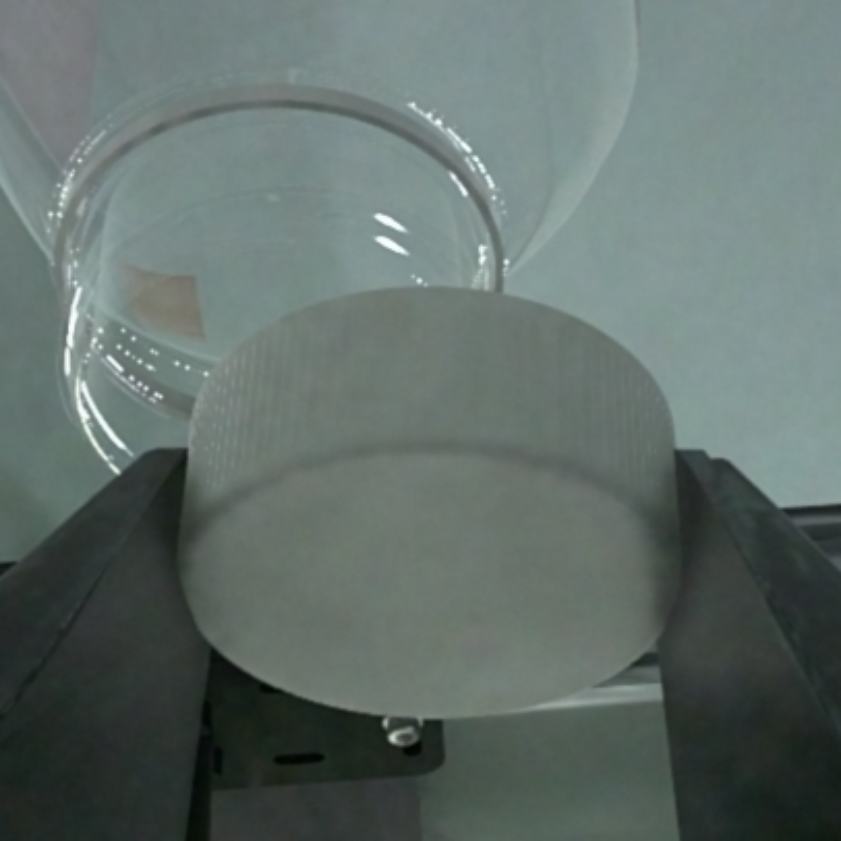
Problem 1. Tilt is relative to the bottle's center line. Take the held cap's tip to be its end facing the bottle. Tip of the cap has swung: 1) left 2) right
2
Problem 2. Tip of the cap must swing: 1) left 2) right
1
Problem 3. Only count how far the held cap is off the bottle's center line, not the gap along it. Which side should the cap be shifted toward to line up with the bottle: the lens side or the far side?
the lens side
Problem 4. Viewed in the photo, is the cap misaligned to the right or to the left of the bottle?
Right
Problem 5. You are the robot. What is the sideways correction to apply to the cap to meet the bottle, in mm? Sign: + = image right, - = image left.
-13.2 mm
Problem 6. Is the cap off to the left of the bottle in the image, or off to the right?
It's off to the right.
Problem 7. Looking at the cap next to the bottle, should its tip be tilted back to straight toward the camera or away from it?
Its tip should be tilted back away from the camera.
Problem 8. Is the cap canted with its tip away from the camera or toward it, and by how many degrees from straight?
Tip toward the camera, 5°
